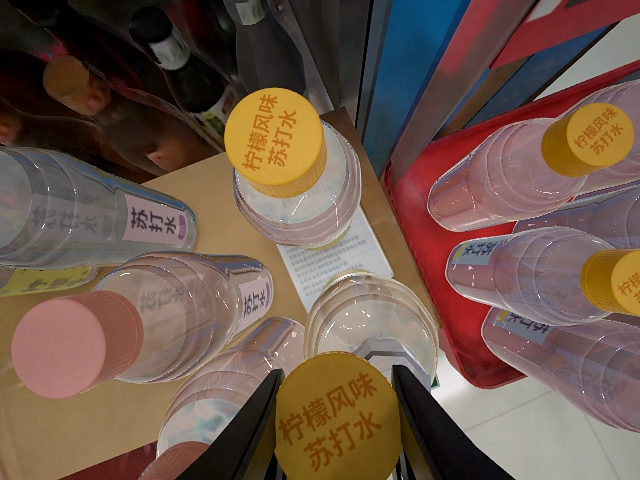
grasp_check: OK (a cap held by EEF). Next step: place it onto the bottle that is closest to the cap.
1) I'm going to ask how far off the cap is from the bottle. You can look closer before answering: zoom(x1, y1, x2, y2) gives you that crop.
zoom(210, 160, 530, 480)
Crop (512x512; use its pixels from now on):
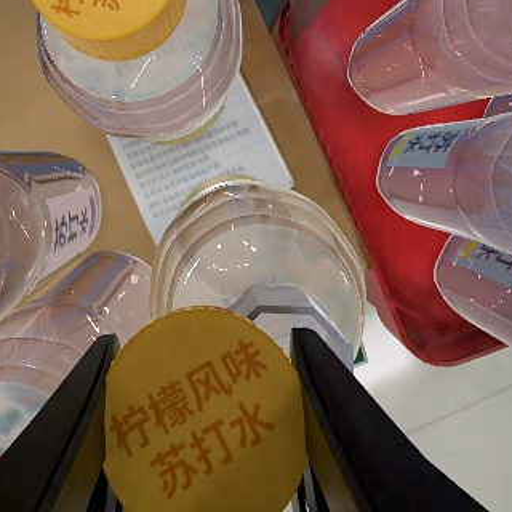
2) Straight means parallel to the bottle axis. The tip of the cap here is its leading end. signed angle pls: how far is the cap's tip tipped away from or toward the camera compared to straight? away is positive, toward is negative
+16°
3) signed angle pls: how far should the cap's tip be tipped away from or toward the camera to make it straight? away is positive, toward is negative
-16°
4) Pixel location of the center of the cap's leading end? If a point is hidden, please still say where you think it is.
(203, 401)
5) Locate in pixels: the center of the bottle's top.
(285, 374)
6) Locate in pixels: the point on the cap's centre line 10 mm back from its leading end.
(202, 411)
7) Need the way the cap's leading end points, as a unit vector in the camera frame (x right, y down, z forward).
[0.06, 0.33, 0.94]
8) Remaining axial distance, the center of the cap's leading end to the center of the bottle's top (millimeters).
5.3 mm
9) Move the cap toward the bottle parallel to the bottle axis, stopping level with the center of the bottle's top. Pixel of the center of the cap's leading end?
(203, 388)
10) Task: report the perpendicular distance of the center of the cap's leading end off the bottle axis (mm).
15.0
